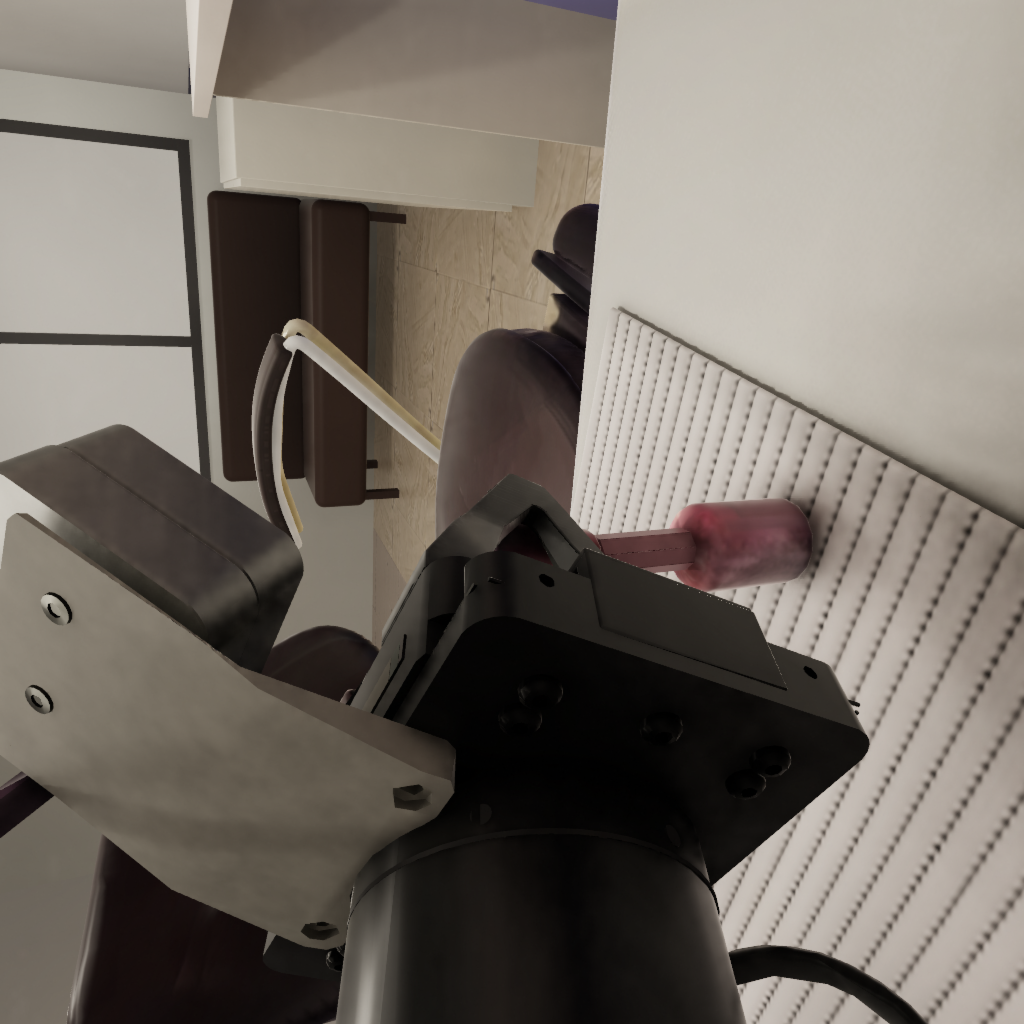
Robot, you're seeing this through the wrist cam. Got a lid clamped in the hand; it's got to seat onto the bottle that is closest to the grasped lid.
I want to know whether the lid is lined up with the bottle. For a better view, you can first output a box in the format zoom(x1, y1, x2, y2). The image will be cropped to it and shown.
zoom(480, 470, 660, 650)
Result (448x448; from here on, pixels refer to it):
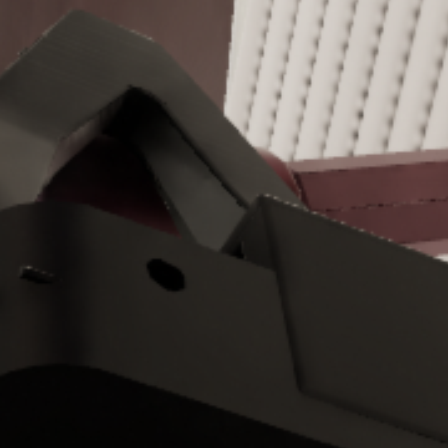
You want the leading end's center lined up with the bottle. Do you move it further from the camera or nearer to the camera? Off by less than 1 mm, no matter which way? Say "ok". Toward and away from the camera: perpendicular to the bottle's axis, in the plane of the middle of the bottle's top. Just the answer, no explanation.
ok
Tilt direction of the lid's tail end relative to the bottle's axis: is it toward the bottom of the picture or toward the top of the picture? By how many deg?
Up, 9°
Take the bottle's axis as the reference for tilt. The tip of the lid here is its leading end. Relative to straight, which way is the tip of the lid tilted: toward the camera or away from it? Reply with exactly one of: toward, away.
away
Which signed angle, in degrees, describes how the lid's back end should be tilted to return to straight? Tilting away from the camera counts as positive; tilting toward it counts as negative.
+12°
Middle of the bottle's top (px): (284, 216)
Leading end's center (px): (259, 219)
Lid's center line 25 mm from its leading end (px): (73, 199)
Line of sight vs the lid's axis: 51°
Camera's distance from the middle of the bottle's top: 21.2 cm
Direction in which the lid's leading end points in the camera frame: [0.83, 0.12, 0.55]
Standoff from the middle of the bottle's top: 3 mm
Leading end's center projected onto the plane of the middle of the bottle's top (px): (285, 216)
